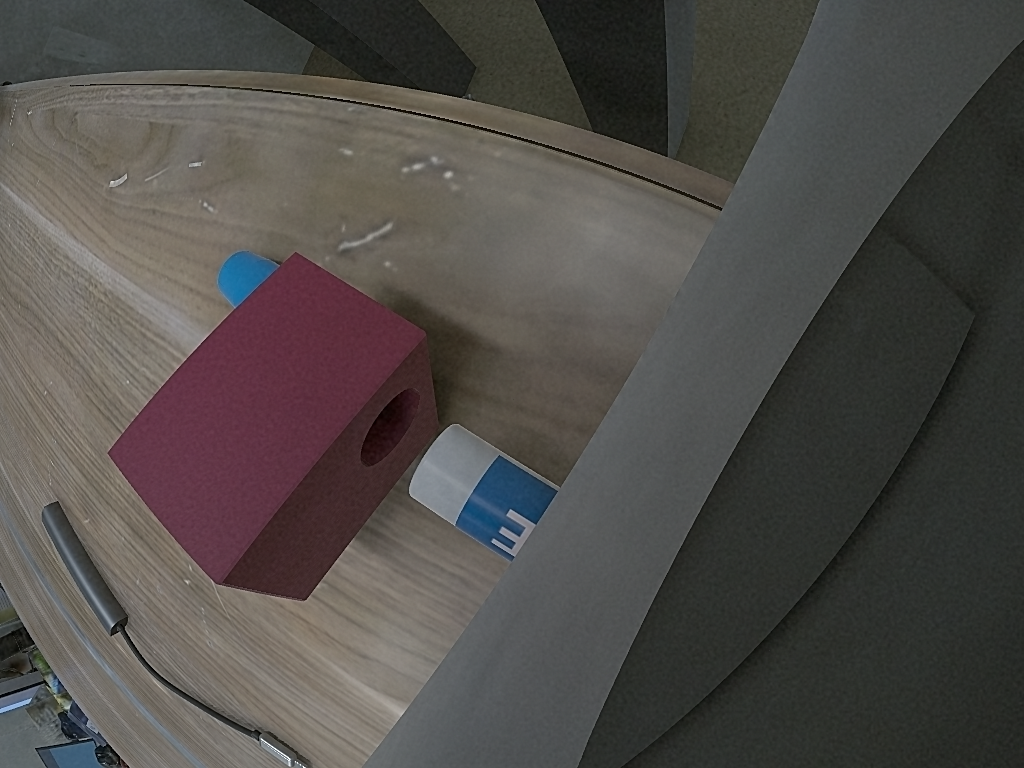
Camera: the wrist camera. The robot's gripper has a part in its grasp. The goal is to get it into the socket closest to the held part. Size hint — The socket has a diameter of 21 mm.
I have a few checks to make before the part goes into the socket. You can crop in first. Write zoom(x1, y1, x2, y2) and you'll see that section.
zoom(300, 320, 540, 560)
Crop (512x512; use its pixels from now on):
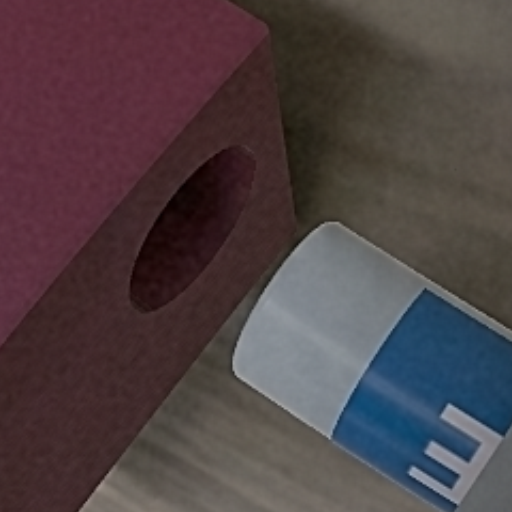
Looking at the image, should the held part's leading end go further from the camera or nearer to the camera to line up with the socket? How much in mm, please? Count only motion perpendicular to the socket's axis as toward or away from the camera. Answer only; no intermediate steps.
1.5 mm further
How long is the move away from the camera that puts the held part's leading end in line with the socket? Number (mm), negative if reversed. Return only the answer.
1.5
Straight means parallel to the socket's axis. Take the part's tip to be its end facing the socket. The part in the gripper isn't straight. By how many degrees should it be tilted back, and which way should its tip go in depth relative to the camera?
2°, tip away from the camera
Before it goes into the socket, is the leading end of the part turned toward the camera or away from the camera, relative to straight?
toward
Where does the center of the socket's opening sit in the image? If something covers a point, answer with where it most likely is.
(194, 230)
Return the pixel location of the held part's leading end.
(284, 297)
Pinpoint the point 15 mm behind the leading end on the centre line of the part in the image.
(409, 378)
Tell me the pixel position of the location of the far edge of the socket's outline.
(220, 248)
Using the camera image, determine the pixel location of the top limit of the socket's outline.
(251, 148)
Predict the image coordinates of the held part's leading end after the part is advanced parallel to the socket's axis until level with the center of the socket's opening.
(188, 230)
